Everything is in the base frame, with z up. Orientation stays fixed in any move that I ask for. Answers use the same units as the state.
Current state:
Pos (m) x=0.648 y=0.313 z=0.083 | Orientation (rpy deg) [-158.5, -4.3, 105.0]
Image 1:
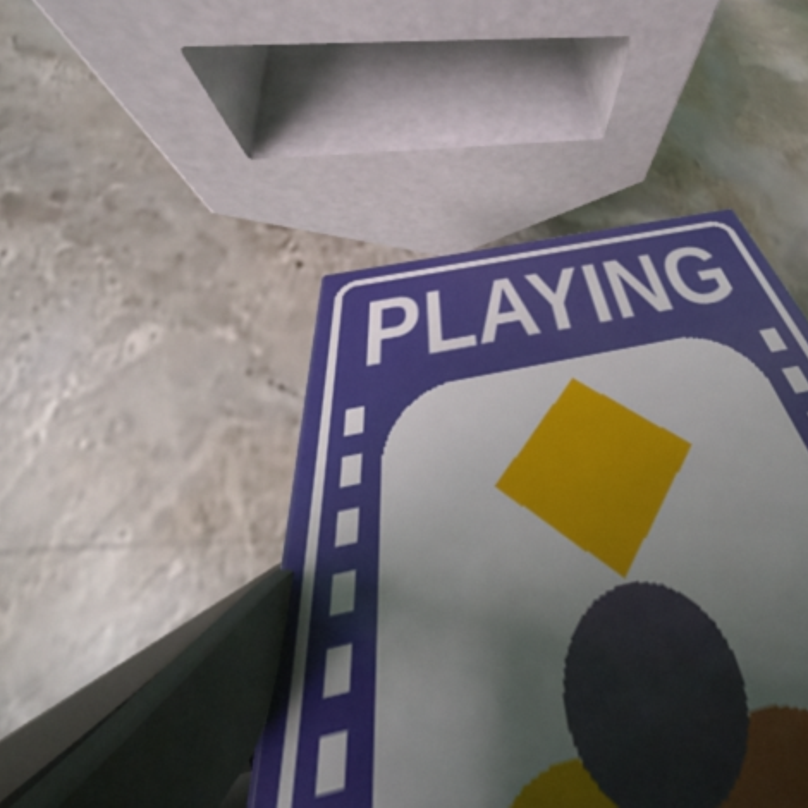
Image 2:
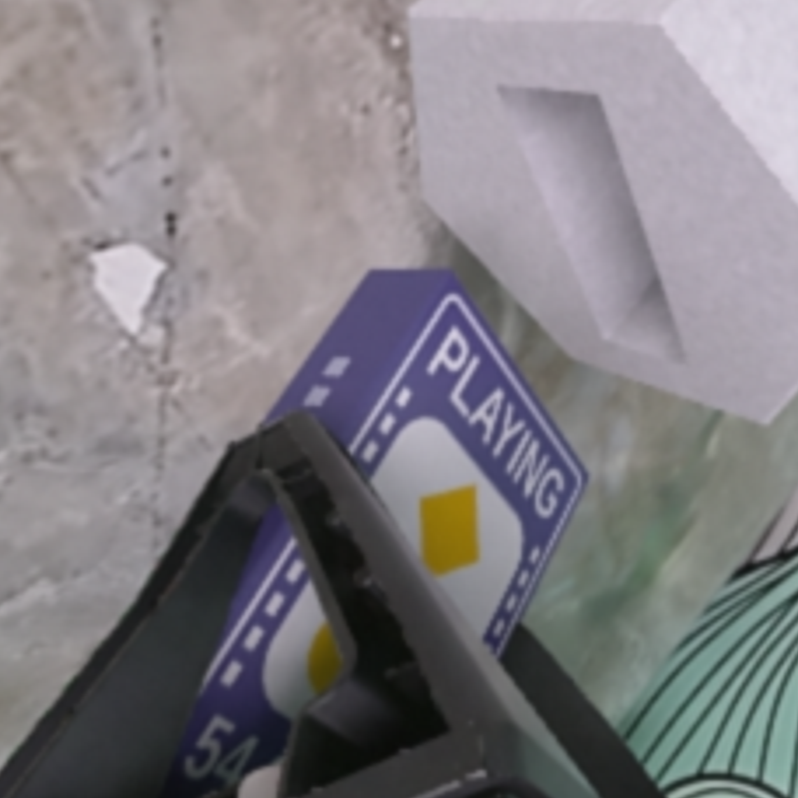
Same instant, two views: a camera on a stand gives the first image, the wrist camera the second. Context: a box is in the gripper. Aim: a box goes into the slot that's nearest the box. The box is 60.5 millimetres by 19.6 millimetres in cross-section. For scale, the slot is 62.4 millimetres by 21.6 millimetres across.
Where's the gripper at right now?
x=0.648 y=0.313 z=0.083
